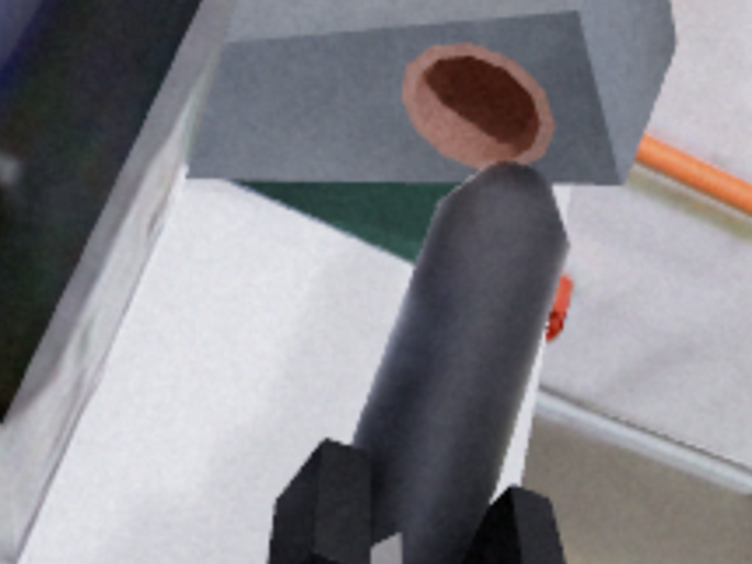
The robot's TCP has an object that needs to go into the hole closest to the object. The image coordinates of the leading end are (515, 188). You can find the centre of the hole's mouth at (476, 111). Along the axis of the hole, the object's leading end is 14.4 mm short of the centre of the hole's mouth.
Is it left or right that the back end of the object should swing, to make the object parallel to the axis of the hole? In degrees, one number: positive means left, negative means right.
+5
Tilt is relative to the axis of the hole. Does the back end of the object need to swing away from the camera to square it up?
No
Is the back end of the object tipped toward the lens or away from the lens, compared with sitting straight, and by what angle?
Away from the lens, 4°
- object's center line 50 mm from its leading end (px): (429, 448)
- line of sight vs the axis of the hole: 46°
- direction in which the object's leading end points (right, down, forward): [0.31, -0.85, 0.42]
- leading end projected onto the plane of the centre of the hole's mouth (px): (541, 132)
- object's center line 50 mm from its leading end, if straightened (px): (405, 429)
